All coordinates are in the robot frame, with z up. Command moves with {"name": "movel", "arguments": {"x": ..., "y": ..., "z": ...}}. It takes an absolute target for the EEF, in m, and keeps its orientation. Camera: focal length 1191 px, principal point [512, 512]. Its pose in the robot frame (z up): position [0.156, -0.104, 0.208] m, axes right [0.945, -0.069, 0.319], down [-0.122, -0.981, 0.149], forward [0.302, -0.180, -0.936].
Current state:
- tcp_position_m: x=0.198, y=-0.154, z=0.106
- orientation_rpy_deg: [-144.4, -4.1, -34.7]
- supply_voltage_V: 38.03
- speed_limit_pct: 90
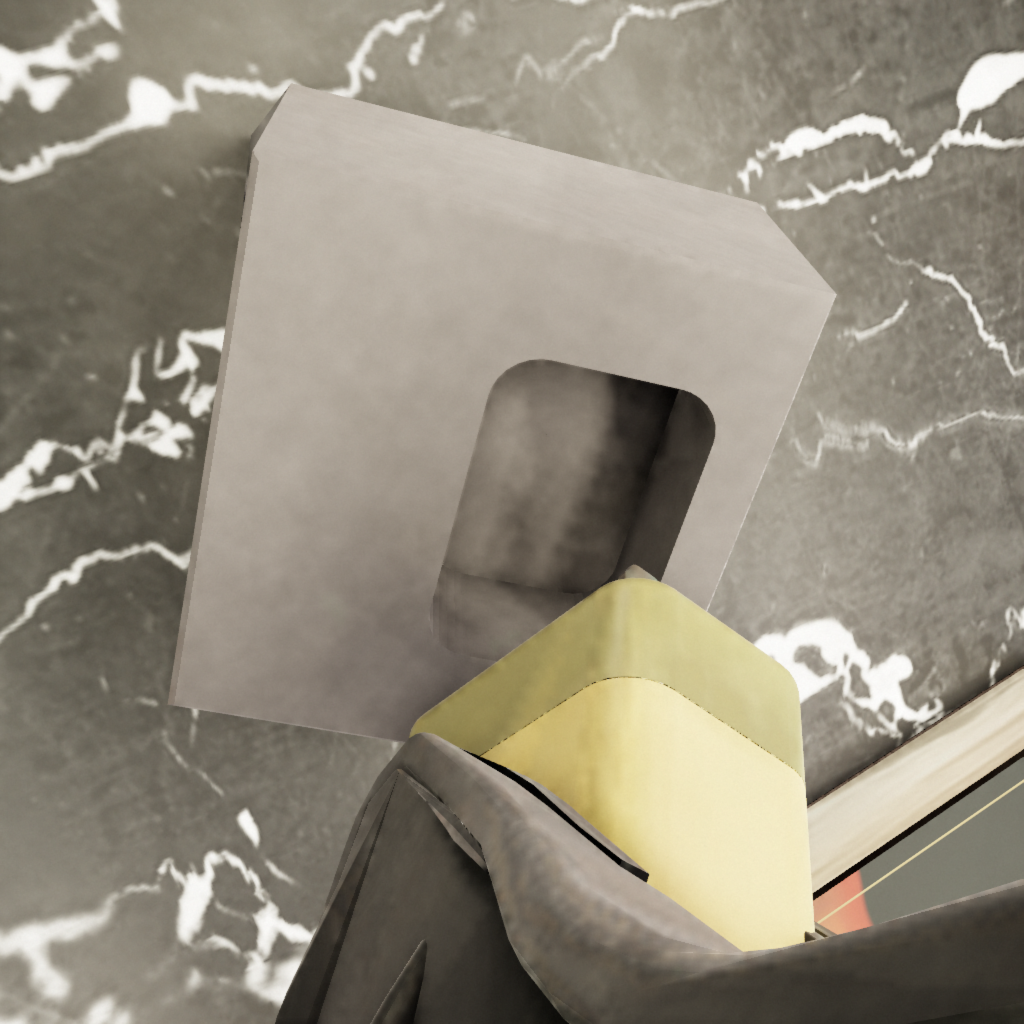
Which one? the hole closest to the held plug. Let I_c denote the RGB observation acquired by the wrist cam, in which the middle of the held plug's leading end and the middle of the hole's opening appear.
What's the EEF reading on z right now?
0.106

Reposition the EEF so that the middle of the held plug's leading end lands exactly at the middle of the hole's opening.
{"name": "movel", "arguments": {"x": 0.195, "y": -0.146, "z": 0.101}}
